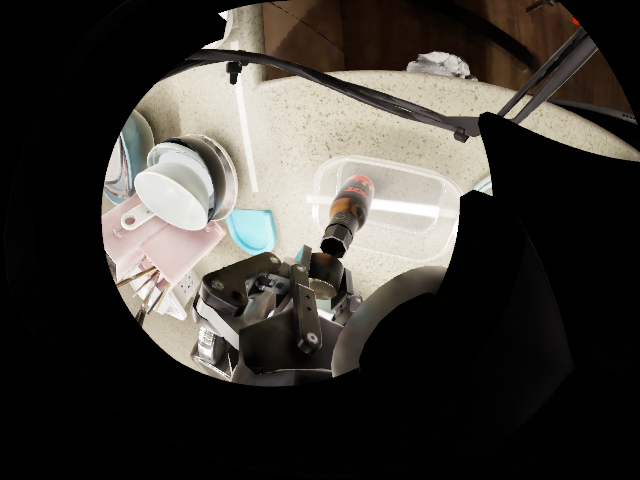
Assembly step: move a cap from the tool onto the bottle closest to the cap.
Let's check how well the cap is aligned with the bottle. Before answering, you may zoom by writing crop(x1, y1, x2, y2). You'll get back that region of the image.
crop(260, 200, 370, 310)
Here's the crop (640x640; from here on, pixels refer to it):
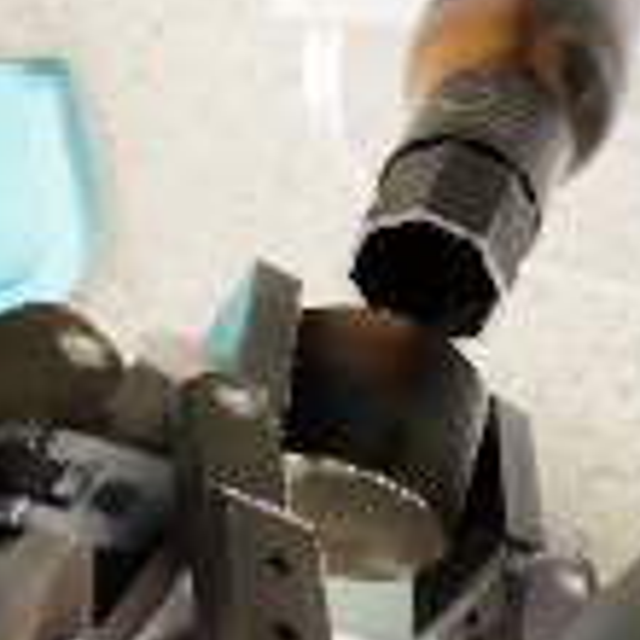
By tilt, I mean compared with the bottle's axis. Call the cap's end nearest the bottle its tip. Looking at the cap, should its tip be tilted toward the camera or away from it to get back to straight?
away
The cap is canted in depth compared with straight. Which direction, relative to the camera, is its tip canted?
Toward the camera
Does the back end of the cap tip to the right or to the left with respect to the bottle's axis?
Right
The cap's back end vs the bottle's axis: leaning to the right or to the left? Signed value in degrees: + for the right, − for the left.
6
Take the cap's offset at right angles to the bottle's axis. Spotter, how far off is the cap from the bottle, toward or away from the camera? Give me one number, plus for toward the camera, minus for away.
+2.3 mm
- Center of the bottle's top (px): (423, 284)
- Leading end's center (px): (373, 378)
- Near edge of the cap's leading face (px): (406, 314)
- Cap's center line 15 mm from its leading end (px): (345, 463)
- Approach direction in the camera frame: [0.31, -0.55, 0.78]
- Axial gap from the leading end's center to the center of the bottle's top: 27.1 mm
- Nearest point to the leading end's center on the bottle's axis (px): (373, 391)
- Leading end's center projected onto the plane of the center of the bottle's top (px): (423, 271)
